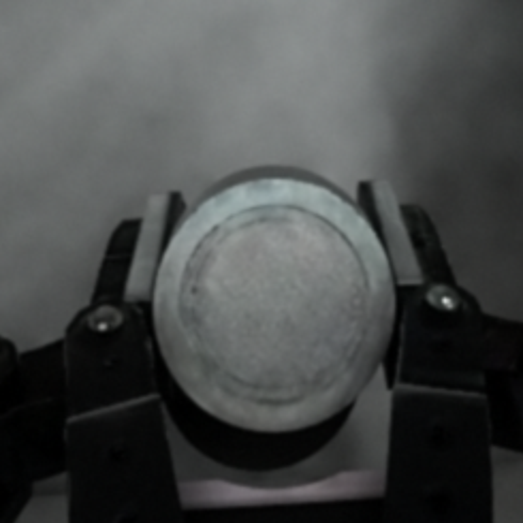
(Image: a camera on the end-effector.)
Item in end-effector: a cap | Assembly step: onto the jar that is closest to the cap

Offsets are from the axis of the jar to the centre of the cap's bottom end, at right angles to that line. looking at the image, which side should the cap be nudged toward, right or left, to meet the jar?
left
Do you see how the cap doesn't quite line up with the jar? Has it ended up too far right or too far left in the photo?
It's ended up too far right.
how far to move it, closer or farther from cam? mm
farther, 20 mm
